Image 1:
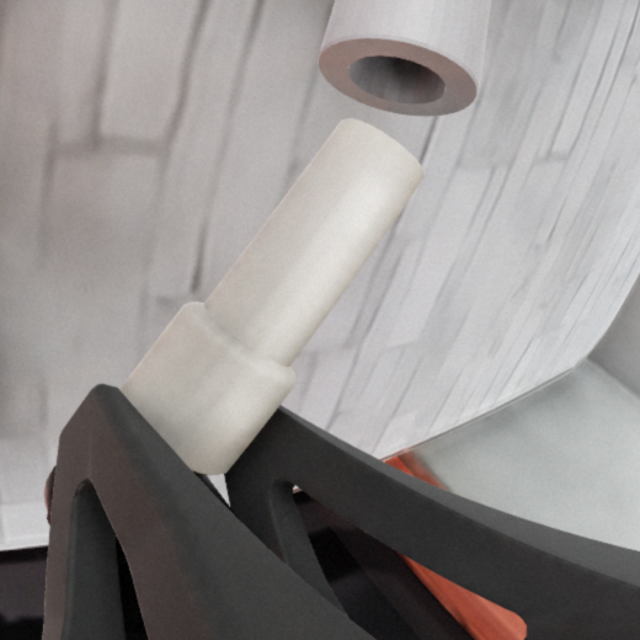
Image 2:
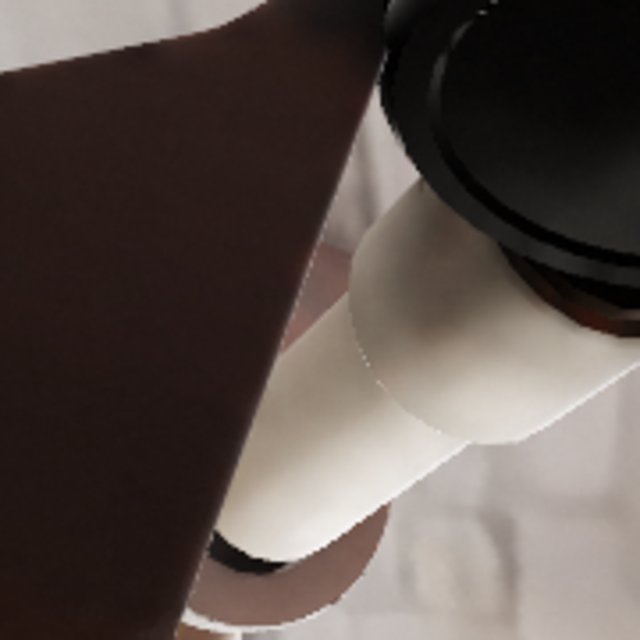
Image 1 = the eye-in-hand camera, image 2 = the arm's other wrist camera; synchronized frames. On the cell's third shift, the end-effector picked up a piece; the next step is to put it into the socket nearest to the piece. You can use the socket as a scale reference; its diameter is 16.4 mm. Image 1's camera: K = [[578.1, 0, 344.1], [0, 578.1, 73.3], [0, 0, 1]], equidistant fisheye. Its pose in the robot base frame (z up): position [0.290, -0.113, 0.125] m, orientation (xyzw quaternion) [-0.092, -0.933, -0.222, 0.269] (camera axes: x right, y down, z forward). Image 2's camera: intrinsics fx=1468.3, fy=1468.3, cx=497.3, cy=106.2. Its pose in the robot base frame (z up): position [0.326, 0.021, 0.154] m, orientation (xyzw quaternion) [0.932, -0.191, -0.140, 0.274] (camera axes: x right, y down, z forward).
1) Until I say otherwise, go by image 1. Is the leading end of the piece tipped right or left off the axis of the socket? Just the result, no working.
Right
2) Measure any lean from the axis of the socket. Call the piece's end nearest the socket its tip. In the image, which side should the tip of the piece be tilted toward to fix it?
Left
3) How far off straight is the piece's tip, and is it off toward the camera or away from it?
4°, toward the camera
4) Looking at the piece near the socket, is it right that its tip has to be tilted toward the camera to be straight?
No
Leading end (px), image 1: [383, 147]
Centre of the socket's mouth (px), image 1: [396, 81]
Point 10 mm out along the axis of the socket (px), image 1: [384, 137]
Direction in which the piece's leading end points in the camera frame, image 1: [0.57, -0.76, 0.31]
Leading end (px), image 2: [272, 479]
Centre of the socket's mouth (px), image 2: [262, 489]
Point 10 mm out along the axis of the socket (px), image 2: [273, 480]
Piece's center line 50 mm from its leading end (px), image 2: [552, 246]
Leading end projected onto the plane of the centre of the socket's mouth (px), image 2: [259, 490]
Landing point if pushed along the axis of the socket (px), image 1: [398, 82]
